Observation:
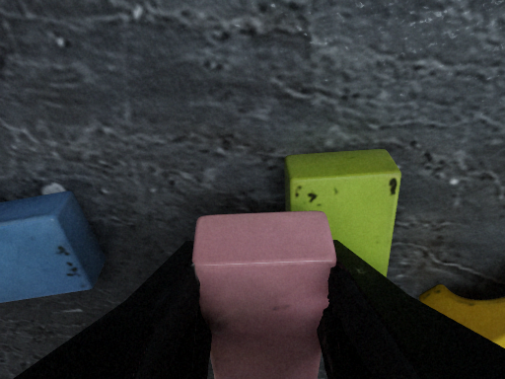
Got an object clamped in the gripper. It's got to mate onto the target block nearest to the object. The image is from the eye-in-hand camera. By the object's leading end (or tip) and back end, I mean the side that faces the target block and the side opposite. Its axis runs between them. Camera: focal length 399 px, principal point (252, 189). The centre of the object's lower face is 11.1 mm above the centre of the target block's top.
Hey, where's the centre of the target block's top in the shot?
(340, 263)
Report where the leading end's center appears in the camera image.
(263, 290)
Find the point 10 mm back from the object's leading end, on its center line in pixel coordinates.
(265, 323)
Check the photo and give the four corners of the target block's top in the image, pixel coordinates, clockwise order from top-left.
(289, 179), (404, 171), (380, 328), (292, 333)
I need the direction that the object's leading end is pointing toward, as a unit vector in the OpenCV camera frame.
[-0.03, -0.64, 0.77]
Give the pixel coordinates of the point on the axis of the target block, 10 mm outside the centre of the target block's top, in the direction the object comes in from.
(348, 287)
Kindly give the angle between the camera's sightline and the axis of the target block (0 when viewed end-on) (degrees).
44
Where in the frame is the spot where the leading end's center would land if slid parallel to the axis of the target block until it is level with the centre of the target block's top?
(261, 263)
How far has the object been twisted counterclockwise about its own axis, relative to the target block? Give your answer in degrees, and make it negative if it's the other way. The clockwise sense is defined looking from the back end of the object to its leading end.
-2
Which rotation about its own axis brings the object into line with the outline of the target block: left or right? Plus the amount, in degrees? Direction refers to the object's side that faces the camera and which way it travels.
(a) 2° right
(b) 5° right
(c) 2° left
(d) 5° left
c
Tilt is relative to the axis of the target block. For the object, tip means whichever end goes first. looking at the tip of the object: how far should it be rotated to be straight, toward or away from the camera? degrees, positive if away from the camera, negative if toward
+9°
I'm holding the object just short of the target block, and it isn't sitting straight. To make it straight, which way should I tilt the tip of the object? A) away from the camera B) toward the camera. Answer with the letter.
A
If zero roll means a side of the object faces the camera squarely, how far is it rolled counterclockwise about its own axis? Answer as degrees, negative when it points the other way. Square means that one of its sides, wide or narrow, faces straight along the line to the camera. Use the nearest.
-1
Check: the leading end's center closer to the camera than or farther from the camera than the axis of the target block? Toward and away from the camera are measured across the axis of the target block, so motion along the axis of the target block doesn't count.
Closer
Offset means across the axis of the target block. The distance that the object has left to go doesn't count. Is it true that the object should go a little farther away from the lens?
Yes
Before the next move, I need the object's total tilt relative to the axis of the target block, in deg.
9
